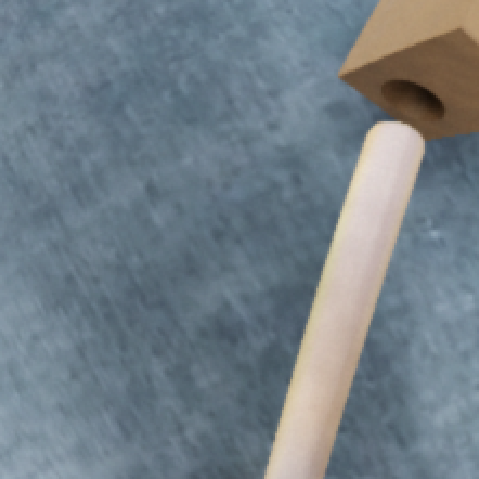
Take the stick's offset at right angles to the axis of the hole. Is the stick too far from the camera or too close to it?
Too far from the camera, by 3 mm.
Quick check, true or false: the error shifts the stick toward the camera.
False
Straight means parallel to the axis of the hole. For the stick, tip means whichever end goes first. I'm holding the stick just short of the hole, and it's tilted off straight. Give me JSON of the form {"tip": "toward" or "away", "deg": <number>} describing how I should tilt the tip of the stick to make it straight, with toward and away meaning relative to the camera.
{"tip": "away", "deg": 3.7}
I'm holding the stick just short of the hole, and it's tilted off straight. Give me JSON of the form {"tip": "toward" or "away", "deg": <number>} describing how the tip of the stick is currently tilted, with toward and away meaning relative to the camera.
{"tip": "toward", "deg": 3.7}
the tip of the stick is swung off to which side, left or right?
left
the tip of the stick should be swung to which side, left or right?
right
